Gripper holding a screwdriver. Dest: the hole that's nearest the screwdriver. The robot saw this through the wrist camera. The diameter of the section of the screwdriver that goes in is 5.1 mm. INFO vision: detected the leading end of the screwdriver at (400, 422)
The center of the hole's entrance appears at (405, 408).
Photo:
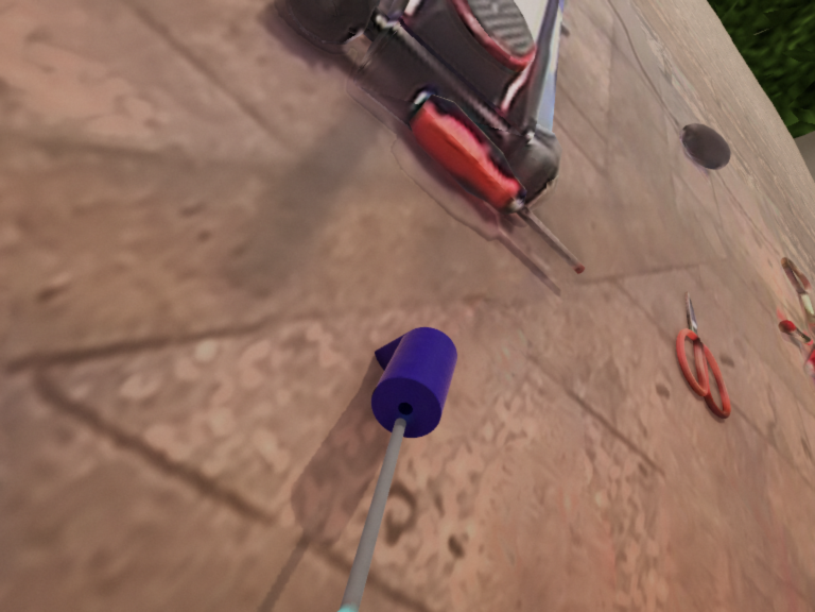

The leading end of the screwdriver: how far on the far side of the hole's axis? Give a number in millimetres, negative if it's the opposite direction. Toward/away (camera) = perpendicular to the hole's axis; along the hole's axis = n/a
6.3

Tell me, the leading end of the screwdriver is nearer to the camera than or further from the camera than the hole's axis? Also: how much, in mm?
6.3 mm further

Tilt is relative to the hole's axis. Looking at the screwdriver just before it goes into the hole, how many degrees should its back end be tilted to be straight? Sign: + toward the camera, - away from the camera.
-6°

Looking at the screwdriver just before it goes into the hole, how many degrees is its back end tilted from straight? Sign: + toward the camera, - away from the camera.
+6°

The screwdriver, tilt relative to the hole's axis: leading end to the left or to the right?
left

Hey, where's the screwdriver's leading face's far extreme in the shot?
(398, 427)

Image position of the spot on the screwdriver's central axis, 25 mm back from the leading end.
(391, 456)

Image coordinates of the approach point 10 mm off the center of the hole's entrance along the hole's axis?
(400, 421)

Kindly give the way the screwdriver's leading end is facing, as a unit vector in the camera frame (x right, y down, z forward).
[0.14, -0.31, 0.94]

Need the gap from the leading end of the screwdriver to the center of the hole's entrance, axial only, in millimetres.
2.8

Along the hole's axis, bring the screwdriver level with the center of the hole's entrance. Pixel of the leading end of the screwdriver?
(402, 419)
